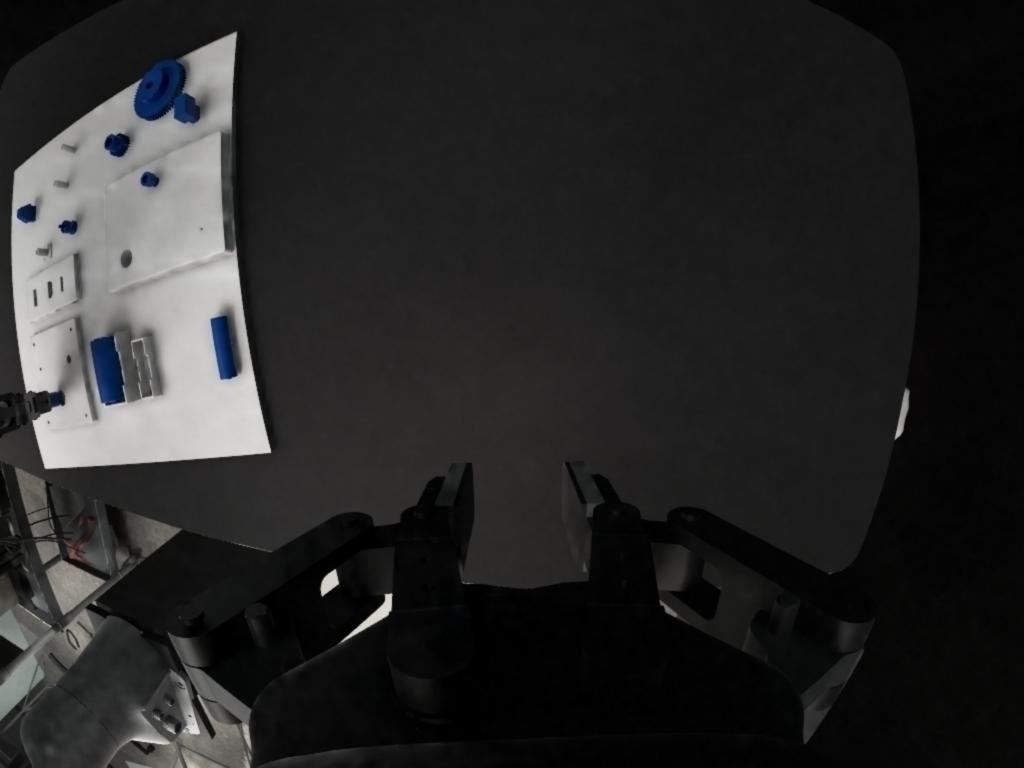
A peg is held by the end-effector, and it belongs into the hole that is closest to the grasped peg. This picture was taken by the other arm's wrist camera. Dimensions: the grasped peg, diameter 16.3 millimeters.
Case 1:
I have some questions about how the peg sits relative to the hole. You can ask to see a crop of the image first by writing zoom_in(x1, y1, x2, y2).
zoom_in(10, 330, 110, 430)
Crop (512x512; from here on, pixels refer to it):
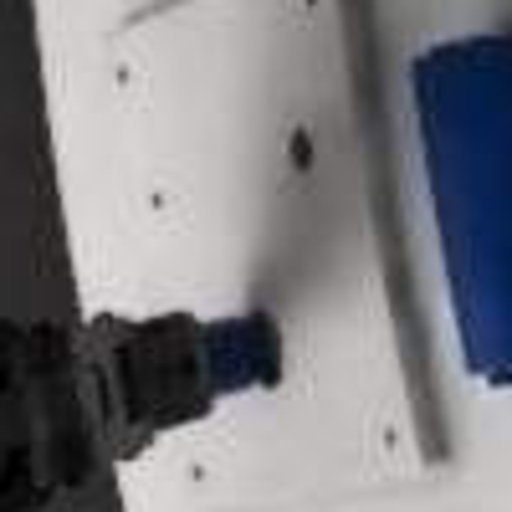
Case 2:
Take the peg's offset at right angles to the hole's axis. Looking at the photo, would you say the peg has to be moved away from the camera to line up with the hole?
No
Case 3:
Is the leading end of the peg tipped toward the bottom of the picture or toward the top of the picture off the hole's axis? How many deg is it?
Down, 2°
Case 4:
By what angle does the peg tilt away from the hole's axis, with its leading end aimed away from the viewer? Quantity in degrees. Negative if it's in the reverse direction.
15
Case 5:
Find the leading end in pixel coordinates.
(238, 353)
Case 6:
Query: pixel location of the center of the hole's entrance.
(262, 348)
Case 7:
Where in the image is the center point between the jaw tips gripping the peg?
(142, 377)
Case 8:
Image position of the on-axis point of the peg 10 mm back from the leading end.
(211, 359)
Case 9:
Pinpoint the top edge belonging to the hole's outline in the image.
(254, 308)
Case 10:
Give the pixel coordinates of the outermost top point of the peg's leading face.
(231, 315)
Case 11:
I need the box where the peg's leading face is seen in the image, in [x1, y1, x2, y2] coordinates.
[214, 315, 262, 391]
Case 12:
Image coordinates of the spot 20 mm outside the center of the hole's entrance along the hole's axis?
(196, 368)
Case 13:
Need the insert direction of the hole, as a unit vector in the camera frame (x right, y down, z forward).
[-0.01, -0.18, 0.98]
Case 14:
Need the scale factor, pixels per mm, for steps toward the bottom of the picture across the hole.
4.7
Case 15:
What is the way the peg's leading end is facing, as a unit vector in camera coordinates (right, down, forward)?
[-0.26, -0.10, 0.96]
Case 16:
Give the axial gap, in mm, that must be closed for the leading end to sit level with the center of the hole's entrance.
2.9 mm
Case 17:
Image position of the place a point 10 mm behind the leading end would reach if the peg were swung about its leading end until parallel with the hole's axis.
(205, 363)
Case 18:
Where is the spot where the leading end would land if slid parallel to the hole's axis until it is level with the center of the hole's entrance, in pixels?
(247, 350)
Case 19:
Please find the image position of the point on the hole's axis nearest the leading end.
(253, 351)
